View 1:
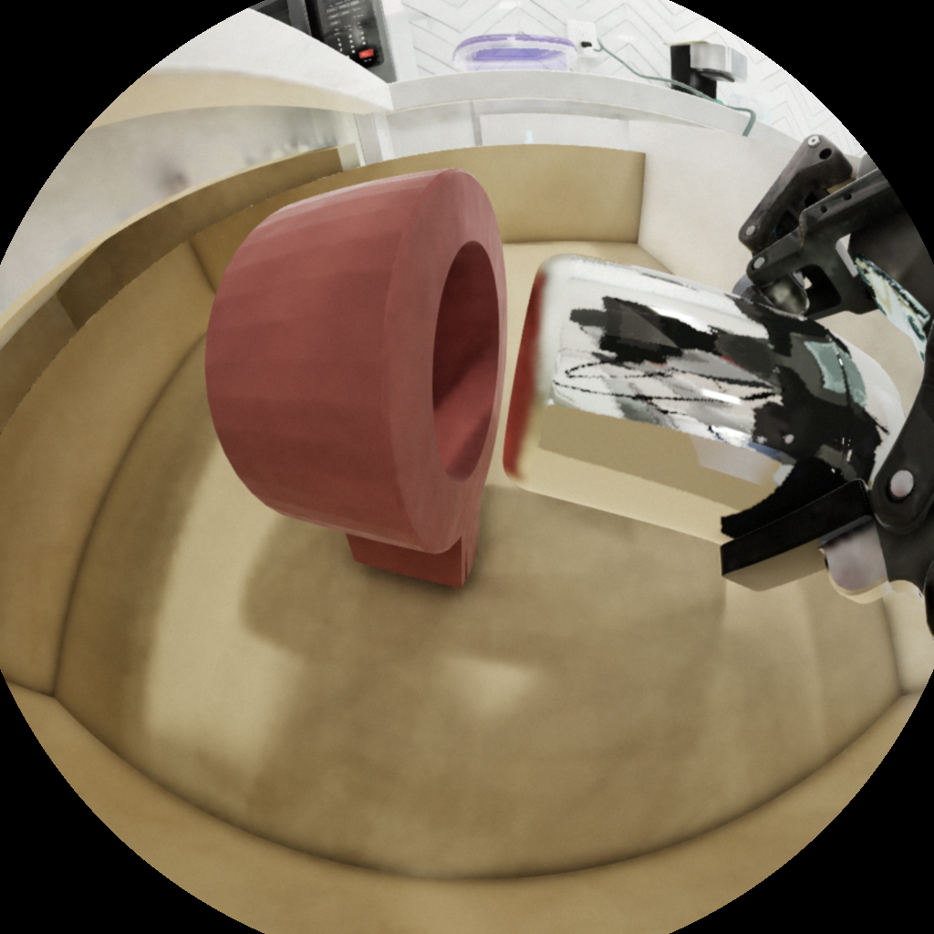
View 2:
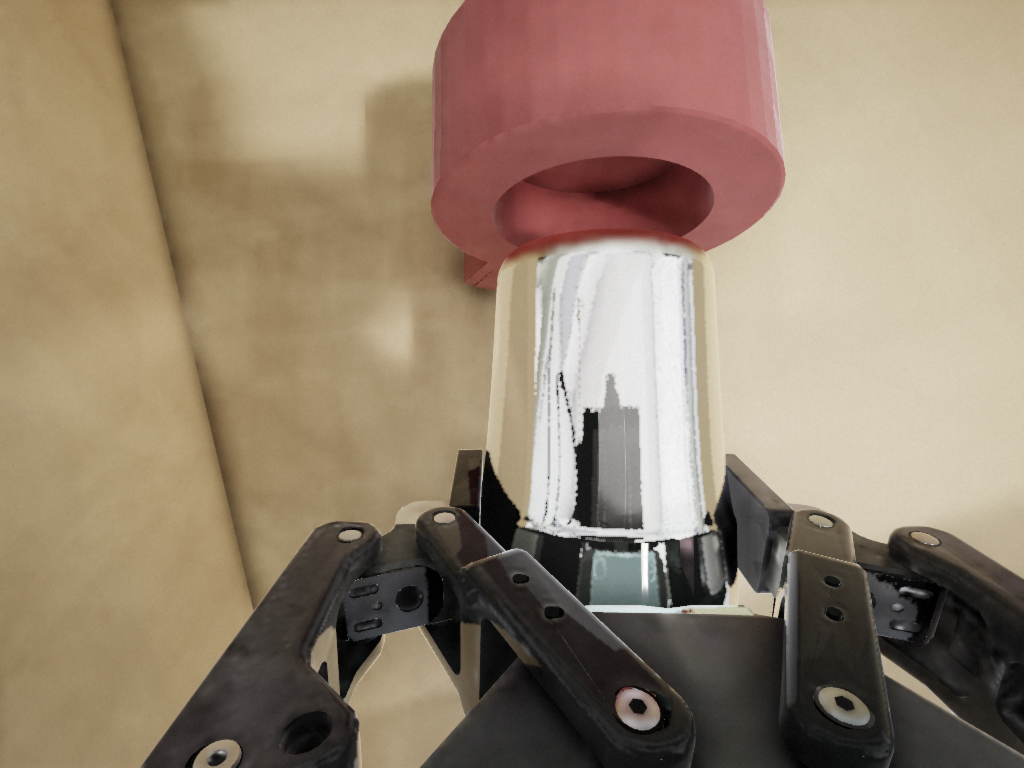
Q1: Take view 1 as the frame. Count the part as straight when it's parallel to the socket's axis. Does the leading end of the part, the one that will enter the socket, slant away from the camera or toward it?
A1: toward
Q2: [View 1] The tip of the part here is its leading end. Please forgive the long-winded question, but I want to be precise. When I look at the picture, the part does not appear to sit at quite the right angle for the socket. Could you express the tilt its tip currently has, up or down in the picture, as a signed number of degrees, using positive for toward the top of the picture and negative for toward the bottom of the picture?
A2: +6°
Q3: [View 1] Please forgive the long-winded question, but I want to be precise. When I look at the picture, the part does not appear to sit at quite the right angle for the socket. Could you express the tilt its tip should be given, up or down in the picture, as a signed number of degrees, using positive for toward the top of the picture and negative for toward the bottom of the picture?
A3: -6°
